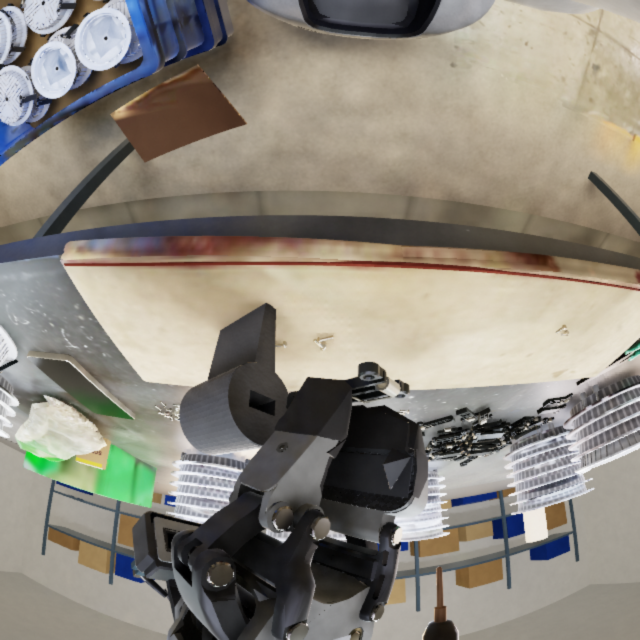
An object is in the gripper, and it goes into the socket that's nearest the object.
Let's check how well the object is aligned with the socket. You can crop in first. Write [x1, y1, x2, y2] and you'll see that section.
[210, 300, 430, 520]
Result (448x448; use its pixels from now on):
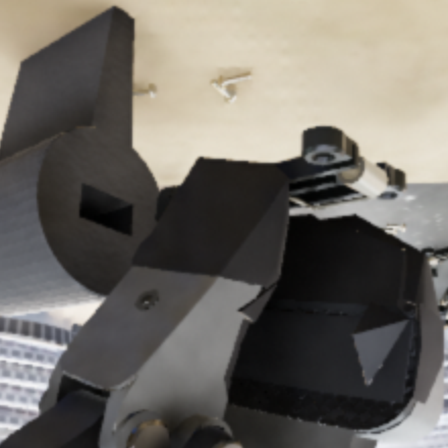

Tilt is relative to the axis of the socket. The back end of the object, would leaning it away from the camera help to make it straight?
Yes

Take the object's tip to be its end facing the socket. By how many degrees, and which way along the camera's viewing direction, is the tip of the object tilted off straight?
3.6° away from the camera

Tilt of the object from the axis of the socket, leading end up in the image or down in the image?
up

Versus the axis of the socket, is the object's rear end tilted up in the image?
no

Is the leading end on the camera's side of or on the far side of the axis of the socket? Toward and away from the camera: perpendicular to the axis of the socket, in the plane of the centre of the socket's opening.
far side

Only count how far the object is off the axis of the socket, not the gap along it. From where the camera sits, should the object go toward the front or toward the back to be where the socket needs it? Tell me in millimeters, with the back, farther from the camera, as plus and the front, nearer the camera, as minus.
-2.3 mm

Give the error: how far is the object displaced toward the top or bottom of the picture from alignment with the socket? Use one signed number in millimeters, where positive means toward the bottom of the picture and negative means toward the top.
+5.6 mm

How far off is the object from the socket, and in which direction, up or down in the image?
5.6 mm down

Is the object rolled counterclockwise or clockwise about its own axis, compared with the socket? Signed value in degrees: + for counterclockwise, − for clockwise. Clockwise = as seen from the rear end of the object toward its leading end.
1.1

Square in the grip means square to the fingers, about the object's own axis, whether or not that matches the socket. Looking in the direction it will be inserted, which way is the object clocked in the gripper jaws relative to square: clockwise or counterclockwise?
Counterclockwise

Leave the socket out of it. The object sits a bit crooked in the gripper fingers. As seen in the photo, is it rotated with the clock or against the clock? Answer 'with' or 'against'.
against
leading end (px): (179, 213)
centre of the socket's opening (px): (107, 210)
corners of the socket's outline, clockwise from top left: (82, 182), (133, 204), (131, 236), (79, 216)
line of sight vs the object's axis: 47.4 deg
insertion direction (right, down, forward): [-0.78, 0.38, 0.50]
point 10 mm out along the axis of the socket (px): (136, 200)
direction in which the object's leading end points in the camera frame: [-0.77, 0.30, 0.57]
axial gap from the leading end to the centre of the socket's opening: 18.7 mm
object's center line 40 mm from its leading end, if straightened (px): (337, 163)
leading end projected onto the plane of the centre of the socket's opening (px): (121, 230)
